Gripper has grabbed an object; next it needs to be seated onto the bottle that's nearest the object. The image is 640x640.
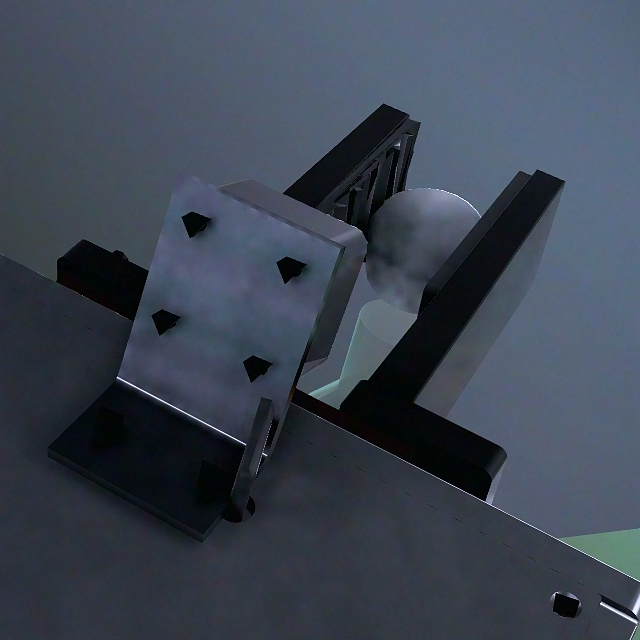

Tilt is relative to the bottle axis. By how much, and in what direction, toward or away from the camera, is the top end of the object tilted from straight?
26° toward the camera
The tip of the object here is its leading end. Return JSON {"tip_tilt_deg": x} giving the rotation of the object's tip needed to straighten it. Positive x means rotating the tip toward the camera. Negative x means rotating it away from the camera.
{"tip_tilt_deg": 26}
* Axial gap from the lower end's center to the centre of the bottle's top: 13.7 mm
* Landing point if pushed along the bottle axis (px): [405, 323]
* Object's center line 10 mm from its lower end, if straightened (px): [435, 230]
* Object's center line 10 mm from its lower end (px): [426, 242]
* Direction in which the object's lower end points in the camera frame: [-0.03, 0.58, 0.81]
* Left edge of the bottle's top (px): [360, 309]
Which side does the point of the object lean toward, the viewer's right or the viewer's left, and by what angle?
The viewer's right, 6°
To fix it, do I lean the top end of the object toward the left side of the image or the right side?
Right side
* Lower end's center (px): [422, 271]
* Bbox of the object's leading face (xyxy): [364, 226, 479, 317]
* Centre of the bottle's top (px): [407, 325]
